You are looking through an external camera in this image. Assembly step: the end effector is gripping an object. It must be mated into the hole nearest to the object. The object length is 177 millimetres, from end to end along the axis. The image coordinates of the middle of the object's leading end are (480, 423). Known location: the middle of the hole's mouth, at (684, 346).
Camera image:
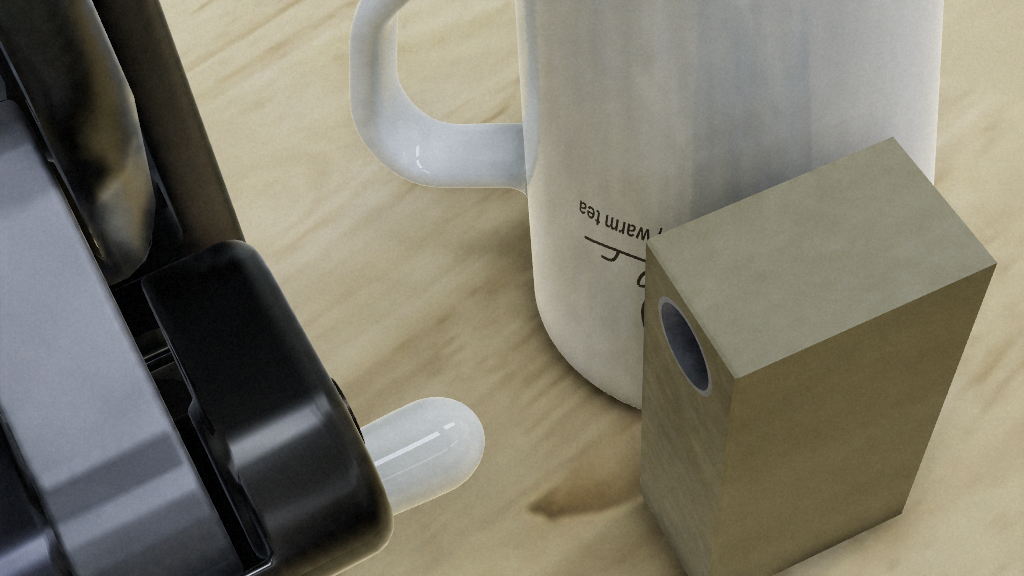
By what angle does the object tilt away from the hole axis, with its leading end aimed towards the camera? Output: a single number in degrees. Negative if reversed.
-4
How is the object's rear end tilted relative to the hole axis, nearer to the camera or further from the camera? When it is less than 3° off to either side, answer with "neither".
Nearer
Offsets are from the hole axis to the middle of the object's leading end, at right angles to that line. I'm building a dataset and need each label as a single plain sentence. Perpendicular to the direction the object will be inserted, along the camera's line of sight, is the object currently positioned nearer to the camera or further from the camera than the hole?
It is positioned nearer to the camera.
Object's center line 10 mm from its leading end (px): (416, 453)
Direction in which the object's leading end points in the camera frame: [0.89, -0.39, 0.26]
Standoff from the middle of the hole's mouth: 32.4 mm
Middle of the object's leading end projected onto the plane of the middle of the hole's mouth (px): (683, 334)
